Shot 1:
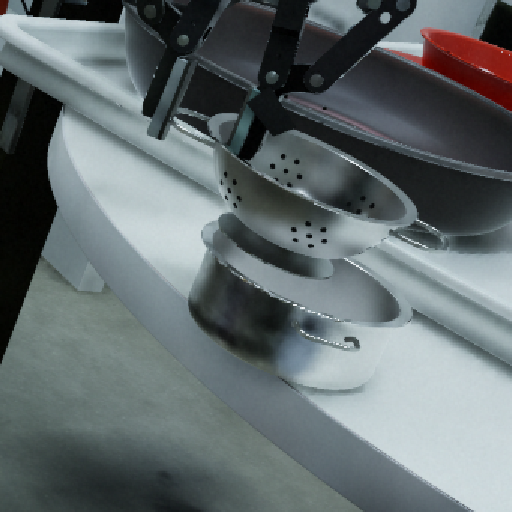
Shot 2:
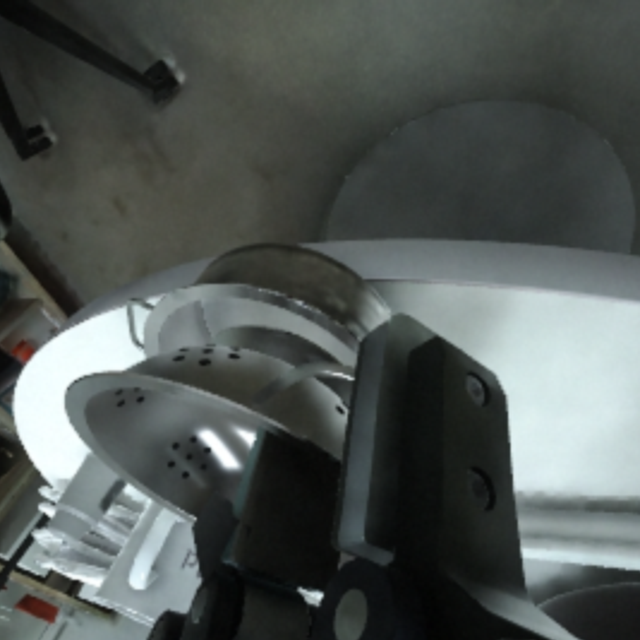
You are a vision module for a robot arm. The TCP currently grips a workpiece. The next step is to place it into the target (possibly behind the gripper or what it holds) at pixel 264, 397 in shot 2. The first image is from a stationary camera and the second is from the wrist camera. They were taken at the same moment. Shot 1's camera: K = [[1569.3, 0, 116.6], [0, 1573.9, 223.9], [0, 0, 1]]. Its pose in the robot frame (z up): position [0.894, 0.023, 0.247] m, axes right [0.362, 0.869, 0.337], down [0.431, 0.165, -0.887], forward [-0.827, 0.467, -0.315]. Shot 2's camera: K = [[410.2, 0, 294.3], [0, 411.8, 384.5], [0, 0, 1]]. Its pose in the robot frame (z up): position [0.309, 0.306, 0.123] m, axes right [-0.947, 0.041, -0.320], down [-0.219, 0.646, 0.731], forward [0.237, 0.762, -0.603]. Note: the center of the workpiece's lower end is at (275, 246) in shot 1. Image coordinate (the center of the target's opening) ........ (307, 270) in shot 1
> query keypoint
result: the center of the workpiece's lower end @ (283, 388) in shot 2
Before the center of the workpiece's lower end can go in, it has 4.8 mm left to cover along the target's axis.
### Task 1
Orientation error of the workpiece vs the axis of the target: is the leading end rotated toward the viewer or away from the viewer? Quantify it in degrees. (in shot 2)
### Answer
Toward, 3 degrees
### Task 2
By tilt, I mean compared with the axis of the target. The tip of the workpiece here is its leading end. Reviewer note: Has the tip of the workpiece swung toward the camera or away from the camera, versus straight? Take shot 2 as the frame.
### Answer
The tip has swung 3° toward the camera.
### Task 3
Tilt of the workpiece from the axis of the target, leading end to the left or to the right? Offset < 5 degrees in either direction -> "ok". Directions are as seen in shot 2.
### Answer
ok
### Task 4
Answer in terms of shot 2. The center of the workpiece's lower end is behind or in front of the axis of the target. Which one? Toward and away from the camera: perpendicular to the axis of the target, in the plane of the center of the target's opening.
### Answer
In front
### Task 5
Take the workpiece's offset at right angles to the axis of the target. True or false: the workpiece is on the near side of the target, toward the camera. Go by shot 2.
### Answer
True
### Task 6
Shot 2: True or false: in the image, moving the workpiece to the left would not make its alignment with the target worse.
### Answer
True
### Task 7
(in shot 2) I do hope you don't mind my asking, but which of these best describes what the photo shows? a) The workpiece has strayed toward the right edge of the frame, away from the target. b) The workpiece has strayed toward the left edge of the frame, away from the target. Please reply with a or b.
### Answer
a
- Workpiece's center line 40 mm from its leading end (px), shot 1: (313, 167)
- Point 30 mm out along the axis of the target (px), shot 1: (332, 210)
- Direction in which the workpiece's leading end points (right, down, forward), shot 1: [-0.38, 0.86, 0.33]
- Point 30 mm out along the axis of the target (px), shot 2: (232, 465)
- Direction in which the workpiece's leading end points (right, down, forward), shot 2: [0.35, -0.75, 0.56]
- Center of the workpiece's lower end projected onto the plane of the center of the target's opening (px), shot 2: (287, 378)
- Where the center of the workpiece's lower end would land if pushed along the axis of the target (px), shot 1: (271, 255)
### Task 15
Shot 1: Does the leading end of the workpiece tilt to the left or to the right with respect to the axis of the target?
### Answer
Left
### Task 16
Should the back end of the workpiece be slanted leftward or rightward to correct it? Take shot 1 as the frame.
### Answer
It should be slanted leftward.
